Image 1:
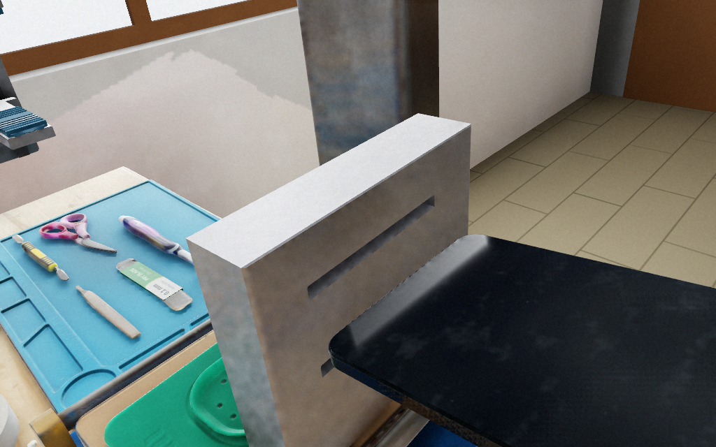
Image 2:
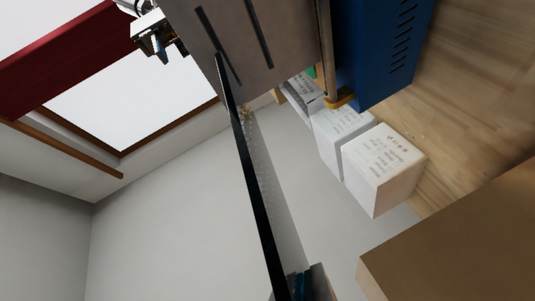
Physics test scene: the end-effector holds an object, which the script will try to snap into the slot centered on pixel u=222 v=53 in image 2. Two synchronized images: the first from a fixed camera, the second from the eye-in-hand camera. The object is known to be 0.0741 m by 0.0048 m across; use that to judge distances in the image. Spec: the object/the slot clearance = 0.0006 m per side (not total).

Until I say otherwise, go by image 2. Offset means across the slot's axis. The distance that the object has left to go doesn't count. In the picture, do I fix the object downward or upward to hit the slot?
Fix it upward in the picture.
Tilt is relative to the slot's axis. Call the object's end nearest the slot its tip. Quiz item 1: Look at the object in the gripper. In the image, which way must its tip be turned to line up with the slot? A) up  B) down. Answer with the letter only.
B
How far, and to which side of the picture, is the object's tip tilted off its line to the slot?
6° to the right
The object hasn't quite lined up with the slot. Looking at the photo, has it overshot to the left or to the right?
It has overshot to the right.
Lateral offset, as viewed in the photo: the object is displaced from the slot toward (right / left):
Right
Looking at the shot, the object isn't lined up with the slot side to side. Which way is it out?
Right
